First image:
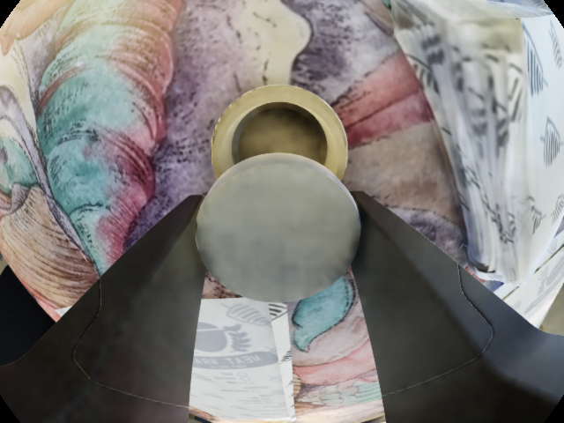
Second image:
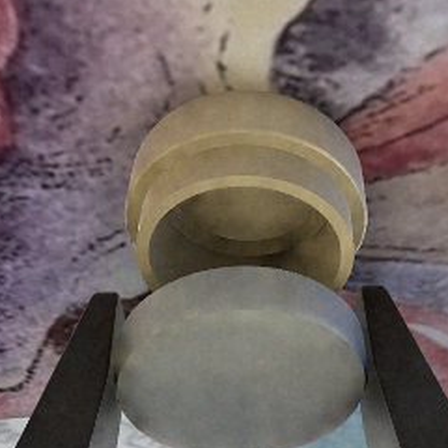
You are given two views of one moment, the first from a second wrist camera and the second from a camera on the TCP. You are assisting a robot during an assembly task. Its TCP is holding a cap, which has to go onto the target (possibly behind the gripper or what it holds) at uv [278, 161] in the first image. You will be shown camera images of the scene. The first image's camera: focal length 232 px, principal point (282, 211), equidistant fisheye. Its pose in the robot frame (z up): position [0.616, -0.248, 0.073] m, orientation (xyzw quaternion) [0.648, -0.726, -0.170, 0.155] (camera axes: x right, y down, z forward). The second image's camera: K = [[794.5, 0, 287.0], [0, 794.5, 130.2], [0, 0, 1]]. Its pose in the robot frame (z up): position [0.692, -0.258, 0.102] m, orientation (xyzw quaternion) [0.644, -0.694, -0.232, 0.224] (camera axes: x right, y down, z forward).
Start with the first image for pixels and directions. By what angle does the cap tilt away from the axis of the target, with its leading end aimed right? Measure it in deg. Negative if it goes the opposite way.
-3
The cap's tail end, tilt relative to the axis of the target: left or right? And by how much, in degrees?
3° right
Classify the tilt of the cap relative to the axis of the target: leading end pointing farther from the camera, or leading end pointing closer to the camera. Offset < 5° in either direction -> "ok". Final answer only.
ok
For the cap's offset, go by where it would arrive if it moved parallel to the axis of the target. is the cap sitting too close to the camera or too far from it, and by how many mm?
too far from the camera, 16.4 mm
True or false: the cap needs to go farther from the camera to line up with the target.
False
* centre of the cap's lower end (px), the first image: (277, 228)
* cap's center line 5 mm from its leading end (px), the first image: (278, 239)
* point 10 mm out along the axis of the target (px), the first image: (278, 173)
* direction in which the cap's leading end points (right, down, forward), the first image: [-0.06, -0.44, 0.90]
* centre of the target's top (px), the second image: (244, 258)
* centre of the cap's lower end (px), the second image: (241, 348)
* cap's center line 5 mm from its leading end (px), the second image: (242, 374)
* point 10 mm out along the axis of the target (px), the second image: (242, 309)
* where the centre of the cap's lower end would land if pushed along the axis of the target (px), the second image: (242, 326)
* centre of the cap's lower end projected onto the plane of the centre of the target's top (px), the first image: (278, 220)
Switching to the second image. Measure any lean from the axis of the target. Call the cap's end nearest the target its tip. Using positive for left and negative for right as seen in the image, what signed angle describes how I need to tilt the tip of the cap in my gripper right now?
-3°
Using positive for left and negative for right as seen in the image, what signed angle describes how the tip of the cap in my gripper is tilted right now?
3°
